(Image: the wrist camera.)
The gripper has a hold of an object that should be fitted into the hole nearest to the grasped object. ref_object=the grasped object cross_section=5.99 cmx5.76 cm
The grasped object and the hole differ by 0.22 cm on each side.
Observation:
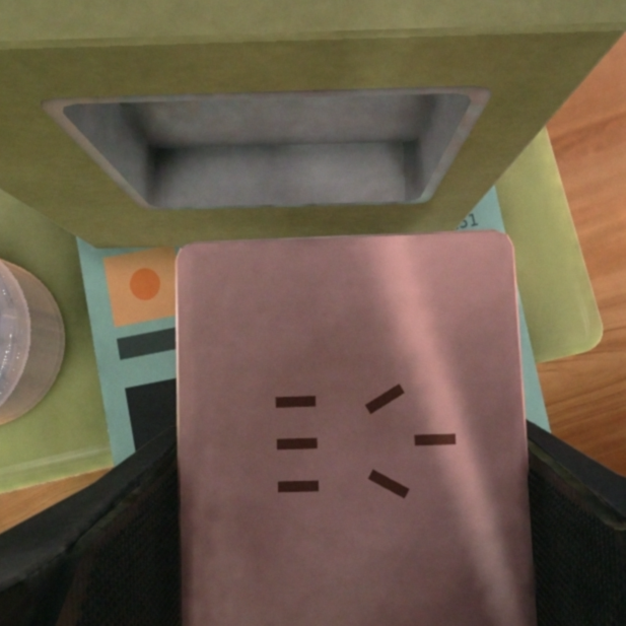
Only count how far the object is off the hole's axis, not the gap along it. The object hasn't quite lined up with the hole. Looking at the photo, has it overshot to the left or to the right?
It has overshot to the right.
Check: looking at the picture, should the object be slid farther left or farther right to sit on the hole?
Farther left
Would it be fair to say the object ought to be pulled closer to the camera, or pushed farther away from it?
pulled
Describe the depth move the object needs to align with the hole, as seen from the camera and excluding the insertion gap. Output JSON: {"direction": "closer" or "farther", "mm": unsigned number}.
{"direction": "closer", "mm": 14.0}
